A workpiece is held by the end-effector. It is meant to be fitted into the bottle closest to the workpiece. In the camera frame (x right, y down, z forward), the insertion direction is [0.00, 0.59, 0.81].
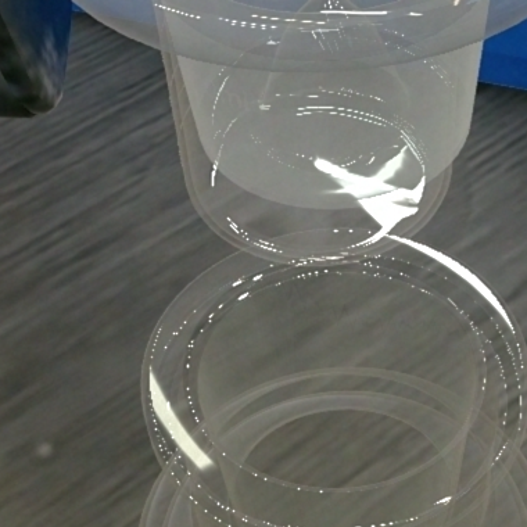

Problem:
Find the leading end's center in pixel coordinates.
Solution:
[334, 112]
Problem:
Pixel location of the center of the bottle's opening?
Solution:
[336, 366]
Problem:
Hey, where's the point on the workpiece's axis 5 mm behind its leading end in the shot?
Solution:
[331, 60]
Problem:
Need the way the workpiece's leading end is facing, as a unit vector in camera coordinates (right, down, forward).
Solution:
[0.01, 0.60, 0.80]
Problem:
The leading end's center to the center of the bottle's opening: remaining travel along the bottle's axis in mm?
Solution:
17.7 mm
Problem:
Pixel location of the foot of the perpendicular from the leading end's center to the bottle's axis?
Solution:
[328, 217]
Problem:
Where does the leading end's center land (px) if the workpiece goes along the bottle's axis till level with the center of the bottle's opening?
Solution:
[340, 266]
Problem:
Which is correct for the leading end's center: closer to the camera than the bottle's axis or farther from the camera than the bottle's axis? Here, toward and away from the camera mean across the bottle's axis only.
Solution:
farther
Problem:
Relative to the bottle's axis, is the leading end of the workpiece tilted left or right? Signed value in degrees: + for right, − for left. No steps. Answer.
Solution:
+1
